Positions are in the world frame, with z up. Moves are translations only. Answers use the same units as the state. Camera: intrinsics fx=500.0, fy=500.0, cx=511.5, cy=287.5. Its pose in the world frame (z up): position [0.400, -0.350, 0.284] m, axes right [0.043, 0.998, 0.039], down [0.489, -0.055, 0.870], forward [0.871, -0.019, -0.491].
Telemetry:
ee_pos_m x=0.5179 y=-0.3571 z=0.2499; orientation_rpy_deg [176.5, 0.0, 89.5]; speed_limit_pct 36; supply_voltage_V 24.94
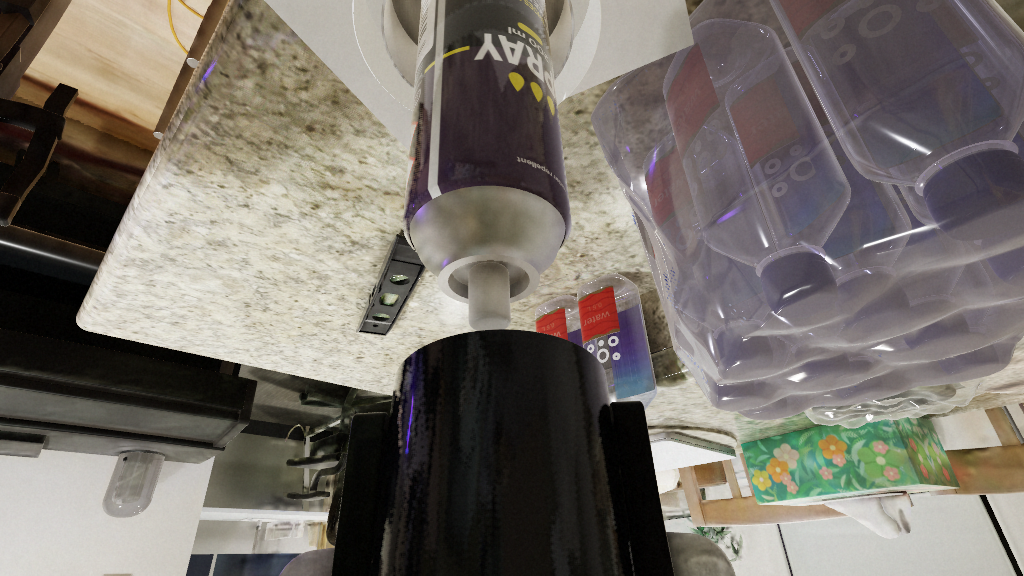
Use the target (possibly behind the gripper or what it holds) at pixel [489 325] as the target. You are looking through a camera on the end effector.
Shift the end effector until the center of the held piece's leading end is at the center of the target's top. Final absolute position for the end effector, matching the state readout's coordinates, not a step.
x=0.5242 y=-0.3601 z=0.2297
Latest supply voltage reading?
24.94 V
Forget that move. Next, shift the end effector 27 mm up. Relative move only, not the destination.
x=0.0000 y=0.0000 z=0.0270
